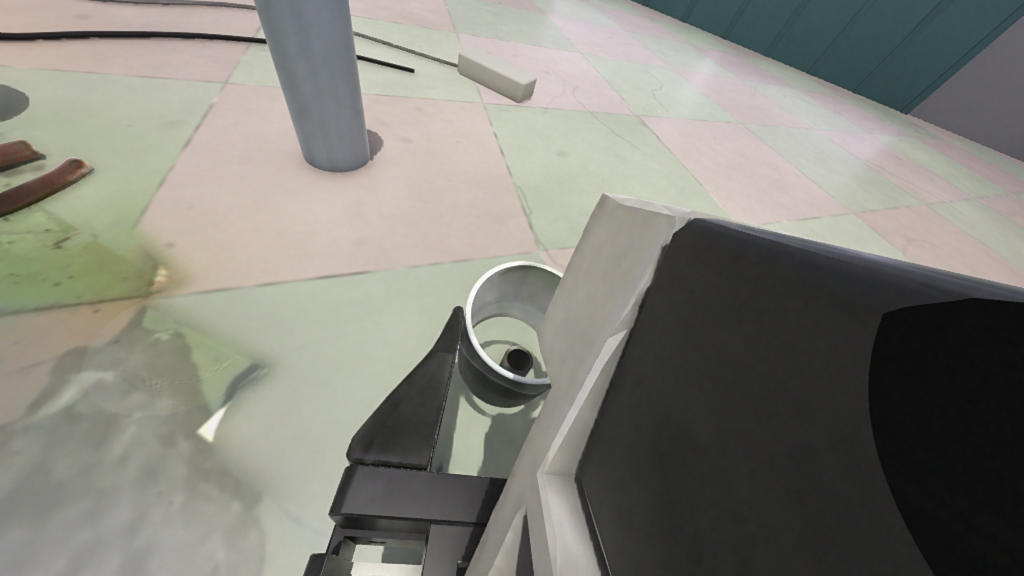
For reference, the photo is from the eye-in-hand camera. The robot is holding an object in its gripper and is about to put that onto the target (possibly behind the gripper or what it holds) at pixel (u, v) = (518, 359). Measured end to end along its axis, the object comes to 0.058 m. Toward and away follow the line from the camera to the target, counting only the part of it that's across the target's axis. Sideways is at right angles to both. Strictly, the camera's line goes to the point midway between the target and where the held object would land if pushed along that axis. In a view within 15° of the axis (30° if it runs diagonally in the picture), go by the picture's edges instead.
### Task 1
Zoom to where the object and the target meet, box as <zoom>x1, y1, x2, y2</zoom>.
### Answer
<zoom>430, 260, 590, 420</zoom>
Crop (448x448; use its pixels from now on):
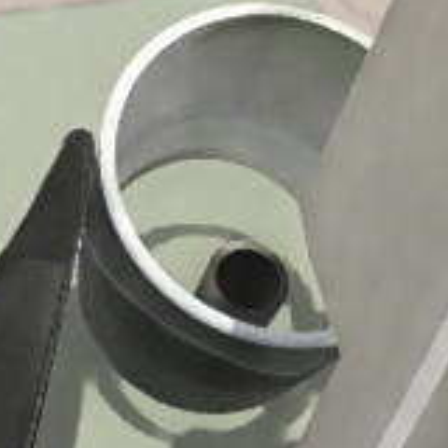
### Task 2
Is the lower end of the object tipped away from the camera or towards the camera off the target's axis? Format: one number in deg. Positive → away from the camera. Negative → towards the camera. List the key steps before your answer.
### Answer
If it were straight, the object would be seen about 28° from end-on
It's seen about 20° from end-on
Its tail end leans 28 - 20 = 8° towards the camera, so its lower end points away from the camera
Answer: +8
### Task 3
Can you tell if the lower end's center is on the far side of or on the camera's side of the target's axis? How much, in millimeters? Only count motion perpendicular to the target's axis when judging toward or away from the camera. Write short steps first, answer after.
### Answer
Lower end at (211, 273), target at (248, 278)
Gap along the axis ≈ 5.6 mm
Pushed straight on, it lands at (205, 284)
Its miss has a component of 26.5 px towards the camera
Scale that way ≈ 4.33 px/mm
Offset = 26.5 / 4.33 = 6.1 mm
Answer: 6.1 mm to the camera's side
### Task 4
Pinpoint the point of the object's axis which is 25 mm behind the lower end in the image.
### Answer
(237, 232)
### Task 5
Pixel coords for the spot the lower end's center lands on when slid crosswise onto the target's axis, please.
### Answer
(254, 266)
